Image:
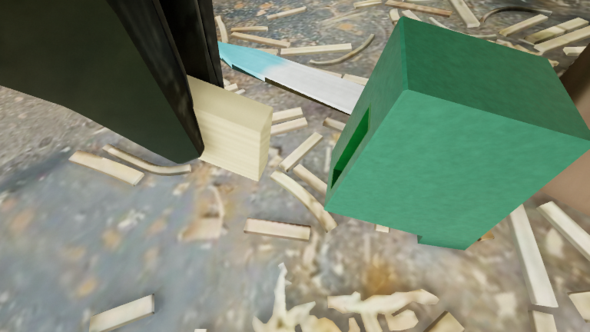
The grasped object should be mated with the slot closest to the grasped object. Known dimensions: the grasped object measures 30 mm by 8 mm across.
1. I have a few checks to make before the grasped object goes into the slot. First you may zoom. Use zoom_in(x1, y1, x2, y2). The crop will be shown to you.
zoom_in(150, 30, 390, 270)
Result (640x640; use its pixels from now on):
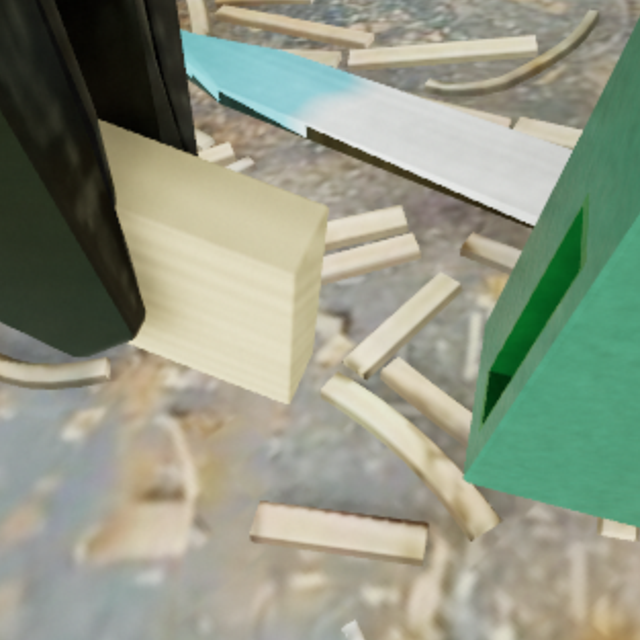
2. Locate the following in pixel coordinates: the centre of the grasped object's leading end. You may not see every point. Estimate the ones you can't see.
(306, 322)
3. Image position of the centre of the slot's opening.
(526, 329)
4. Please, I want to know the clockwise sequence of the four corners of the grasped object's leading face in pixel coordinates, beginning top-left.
(330, 205), (313, 351), (289, 406), (295, 277)
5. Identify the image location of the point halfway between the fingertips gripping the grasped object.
(183, 272)
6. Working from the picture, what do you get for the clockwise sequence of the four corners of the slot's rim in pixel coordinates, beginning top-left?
(583, 203), (580, 269), (482, 425), (489, 369)
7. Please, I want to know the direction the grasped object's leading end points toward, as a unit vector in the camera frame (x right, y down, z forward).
[0.93, 0.36, -0.01]
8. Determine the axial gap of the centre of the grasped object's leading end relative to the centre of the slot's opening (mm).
23 mm
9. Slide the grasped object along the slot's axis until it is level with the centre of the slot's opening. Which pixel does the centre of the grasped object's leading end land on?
(522, 380)
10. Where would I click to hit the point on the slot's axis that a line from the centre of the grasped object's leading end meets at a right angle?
(322, 274)
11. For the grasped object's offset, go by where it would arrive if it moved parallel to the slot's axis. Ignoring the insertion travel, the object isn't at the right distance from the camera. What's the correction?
Move it farther from the camera.
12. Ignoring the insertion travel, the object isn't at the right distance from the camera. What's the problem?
It's too close to the camera.
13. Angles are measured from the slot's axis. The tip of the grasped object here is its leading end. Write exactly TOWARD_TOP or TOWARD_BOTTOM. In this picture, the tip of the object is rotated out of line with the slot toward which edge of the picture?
TOWARD_BOTTOM
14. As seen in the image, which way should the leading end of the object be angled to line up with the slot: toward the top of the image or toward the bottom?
top
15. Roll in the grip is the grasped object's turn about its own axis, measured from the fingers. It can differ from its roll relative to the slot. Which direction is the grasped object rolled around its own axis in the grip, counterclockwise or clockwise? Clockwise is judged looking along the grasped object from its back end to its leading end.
Clockwise
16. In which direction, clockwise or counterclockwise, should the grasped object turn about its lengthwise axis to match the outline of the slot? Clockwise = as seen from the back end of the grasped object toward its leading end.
Counterclockwise
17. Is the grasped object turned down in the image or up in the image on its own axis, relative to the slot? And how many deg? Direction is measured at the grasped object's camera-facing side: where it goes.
Down, 8°
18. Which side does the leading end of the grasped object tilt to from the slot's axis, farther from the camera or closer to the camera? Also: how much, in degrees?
Closer, 3°
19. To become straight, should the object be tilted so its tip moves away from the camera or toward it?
It should be tilted so its tip moves away from the camera.
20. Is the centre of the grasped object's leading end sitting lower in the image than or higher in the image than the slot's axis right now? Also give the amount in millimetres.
Lower, 5 mm
